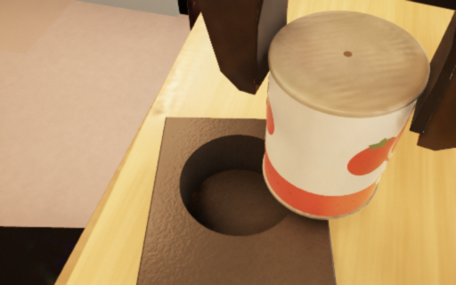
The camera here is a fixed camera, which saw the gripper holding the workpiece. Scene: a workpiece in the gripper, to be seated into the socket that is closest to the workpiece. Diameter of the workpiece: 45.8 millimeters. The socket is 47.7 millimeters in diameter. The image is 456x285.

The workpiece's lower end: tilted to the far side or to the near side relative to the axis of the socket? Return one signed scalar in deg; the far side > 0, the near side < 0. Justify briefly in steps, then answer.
Lower end at (319, 169)
50 mm back along its center line: (342, 76)
If it were straight, that would be at (346, 78)
The difference has a component of 0.9 px to the far side
At about 2.23 px/mm, that's 0.9 / 2.23 = 0.4 mm
Its rear end leans asin(0.4 / 50) = 0° that way
Answer: 0
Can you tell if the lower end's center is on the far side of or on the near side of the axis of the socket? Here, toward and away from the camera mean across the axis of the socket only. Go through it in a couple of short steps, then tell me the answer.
Lower end at (319, 169), socket at (238, 180)
Gap along the axis ≈ 2.1 mm
Pushed straight in, it lands at (318, 172)
Its miss has a component of 21.7 px to the far side
Scale that way ≈ 2.06 px/mm
Offset = 21.7 / 2.06 = 10.5 mm
Answer: Far side
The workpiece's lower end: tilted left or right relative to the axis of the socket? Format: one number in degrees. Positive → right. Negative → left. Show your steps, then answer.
Lower end at (319, 169)
50 mm back along its center line: (342, 76)
If it were straight, that would be at (346, 78)
The difference has a component of 4.5 px left
At about 3.36 px/mm, that's 4.5 / 3.36 = 1.3 mm
Its rear end leans asin(1.3 / 50) = 1° that way, so its lower end points right
Answer: 1
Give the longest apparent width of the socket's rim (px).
119 px
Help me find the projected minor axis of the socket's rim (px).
101 px
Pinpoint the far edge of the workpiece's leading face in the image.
(322, 127)
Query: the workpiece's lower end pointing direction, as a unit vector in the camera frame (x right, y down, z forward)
[0.04, 0.62, 0.78]
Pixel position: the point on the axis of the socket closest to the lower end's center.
(238, 178)
